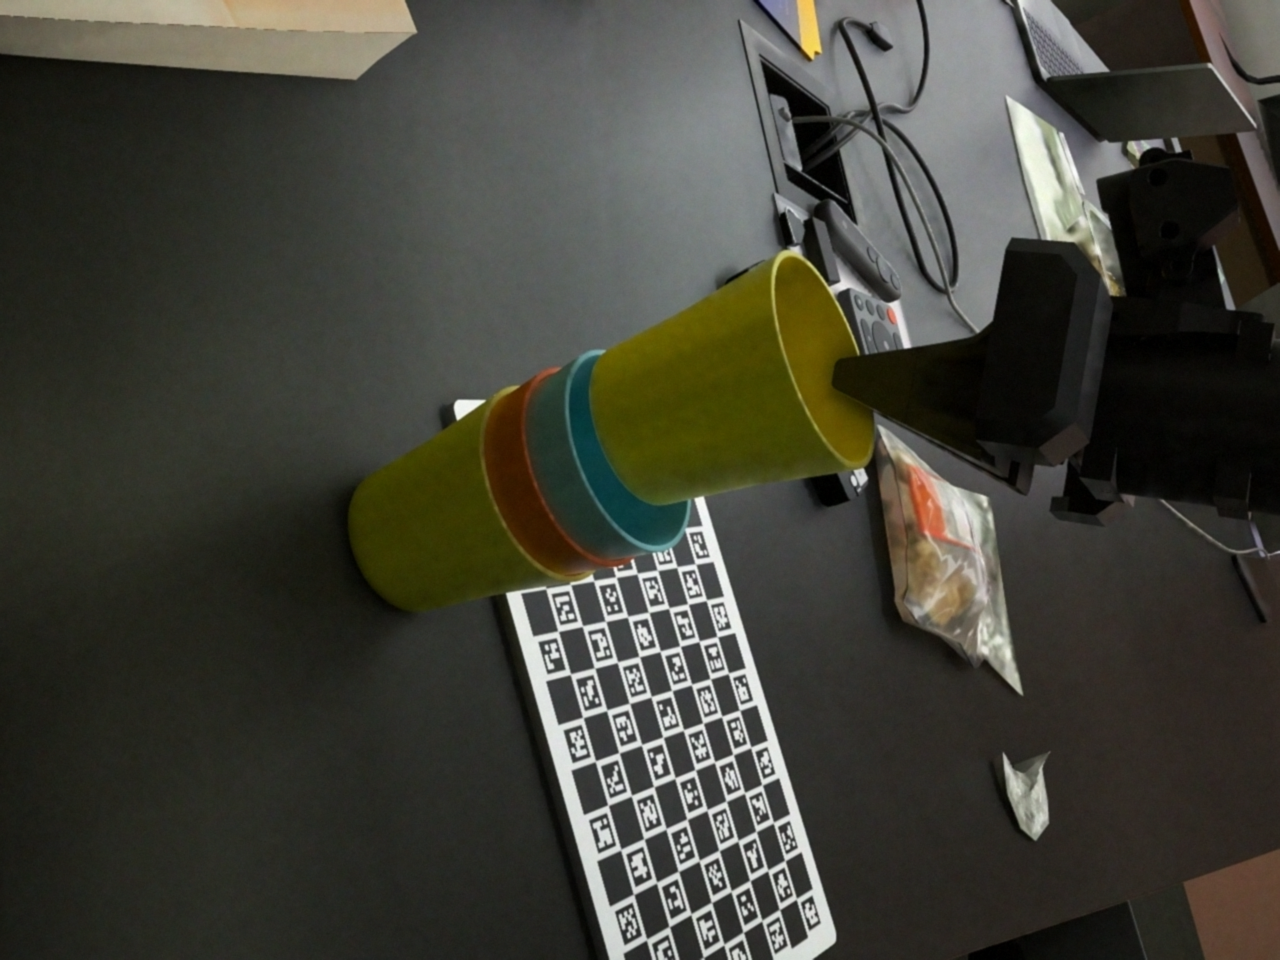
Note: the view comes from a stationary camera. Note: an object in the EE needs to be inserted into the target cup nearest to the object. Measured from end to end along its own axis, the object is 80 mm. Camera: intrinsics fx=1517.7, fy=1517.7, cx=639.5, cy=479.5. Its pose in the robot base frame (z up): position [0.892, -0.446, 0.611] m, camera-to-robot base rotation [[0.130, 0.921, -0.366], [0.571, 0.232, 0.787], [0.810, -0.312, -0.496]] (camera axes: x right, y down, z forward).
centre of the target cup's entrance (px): (631, 449)
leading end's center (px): (628, 430)
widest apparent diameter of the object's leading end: 154 px
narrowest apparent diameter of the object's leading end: 67 px
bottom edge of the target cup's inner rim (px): (668, 542)
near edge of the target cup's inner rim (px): (582, 469)
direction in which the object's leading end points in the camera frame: [-0.85, 0.29, 0.44]
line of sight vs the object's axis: 64°
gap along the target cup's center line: 3 mm
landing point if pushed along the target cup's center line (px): (621, 433)
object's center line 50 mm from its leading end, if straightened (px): (744, 383)
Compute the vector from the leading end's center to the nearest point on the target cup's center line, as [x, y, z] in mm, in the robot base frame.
[5.2, 4.8, 0.0]
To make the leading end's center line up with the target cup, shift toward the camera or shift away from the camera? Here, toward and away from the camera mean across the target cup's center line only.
away
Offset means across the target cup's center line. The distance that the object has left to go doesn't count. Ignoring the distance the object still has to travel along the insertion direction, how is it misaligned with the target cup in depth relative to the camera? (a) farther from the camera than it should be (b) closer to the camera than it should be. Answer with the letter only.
b
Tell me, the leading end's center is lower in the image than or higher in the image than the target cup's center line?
higher
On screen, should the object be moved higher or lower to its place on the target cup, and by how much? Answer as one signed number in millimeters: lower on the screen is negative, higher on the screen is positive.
-7 mm
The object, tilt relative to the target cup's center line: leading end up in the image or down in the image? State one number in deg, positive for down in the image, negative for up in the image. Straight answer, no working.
-2
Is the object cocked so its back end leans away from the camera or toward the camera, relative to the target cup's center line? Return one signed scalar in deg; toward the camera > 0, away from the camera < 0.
-3
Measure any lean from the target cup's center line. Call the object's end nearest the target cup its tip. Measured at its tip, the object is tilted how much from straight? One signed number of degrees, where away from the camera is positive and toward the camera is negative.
-3°
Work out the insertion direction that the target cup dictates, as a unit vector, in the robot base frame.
[0.00, 0.00, -1.00]
